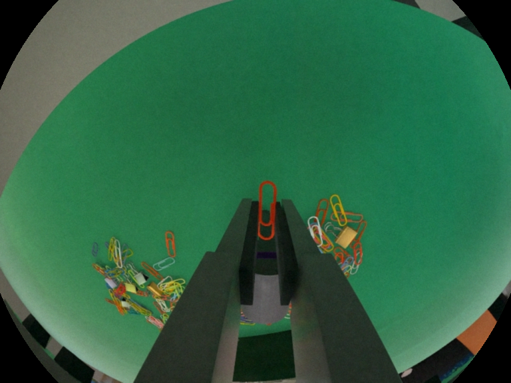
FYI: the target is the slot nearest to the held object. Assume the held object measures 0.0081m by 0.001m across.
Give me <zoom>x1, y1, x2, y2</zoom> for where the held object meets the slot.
<zoom>220, 170, 330, 280</zoom>
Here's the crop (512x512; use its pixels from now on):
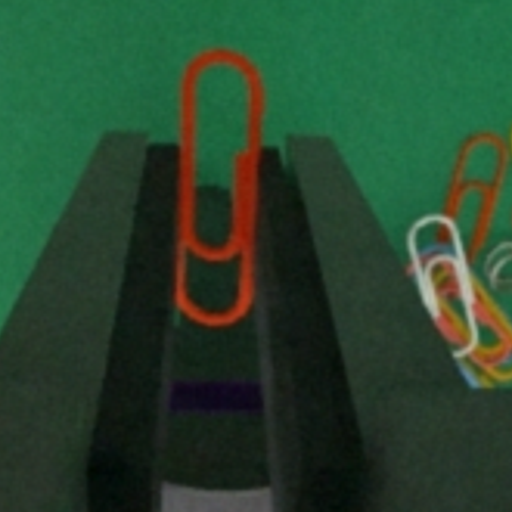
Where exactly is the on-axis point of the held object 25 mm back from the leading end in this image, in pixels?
(217, 78)
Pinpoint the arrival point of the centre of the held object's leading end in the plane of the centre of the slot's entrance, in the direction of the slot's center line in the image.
(207, 395)
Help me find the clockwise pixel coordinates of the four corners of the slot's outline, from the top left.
(167, 383), (276, 384), (279, 409), (167, 408)
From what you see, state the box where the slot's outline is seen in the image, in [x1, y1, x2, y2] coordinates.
[167, 383, 279, 409]
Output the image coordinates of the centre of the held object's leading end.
(210, 324)
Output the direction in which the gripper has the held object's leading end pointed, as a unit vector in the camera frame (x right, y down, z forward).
[0.00, 0.95, 0.31]
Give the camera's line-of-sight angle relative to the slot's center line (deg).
53°
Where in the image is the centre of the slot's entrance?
(223, 396)
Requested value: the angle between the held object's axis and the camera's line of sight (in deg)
58°
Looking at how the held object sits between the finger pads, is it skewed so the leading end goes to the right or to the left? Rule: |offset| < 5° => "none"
none
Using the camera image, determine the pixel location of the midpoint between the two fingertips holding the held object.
(215, 204)
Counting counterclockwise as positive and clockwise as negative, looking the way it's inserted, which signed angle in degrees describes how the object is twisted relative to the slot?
-16°
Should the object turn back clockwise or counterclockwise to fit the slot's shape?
counterclockwise
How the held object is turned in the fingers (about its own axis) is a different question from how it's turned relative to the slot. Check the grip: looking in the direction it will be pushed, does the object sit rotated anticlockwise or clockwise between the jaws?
It sits rotated clockwise between the jaws.
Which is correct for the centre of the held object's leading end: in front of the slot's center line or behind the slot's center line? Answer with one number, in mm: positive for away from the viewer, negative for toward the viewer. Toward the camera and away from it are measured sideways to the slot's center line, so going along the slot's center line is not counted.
+0.2
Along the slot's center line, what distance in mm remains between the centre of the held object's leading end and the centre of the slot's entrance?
8.7 mm
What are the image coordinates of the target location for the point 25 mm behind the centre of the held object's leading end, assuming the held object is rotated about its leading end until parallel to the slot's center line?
(218, 78)
